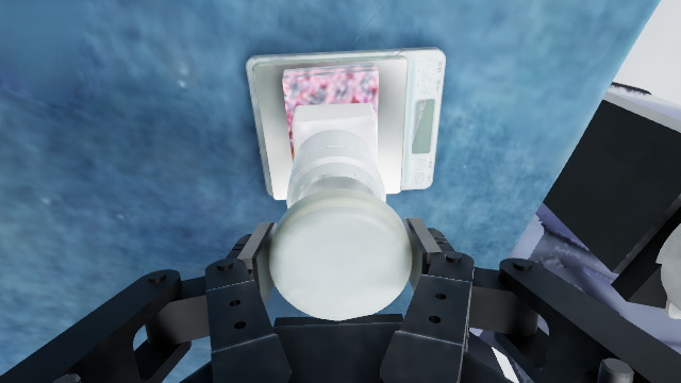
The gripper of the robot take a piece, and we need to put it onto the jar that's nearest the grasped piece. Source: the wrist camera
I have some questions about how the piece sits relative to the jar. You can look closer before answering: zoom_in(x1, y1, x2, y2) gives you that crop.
zoom_in(260, 110, 460, 310)
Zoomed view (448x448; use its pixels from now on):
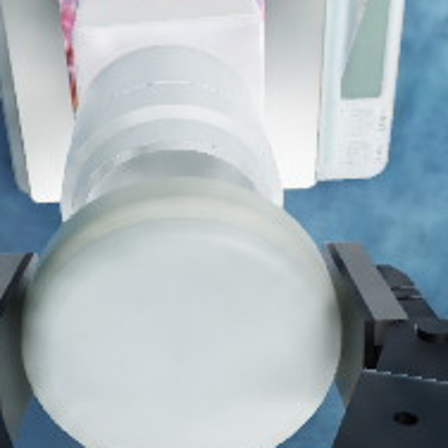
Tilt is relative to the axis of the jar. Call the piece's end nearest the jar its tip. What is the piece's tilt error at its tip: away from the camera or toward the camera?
The tip is off by 6° away from the camera.
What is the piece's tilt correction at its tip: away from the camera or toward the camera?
The tip needs 6° toward the camera.
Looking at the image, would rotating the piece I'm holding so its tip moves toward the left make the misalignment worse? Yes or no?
No
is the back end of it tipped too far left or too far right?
left
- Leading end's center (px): (180, 313)
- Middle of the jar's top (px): (174, 233)
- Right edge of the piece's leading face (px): (332, 305)
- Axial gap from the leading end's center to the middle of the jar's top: 26.2 mm
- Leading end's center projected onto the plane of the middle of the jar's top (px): (175, 232)
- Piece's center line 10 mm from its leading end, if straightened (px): (183, 351)
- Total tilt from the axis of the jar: 7 deg
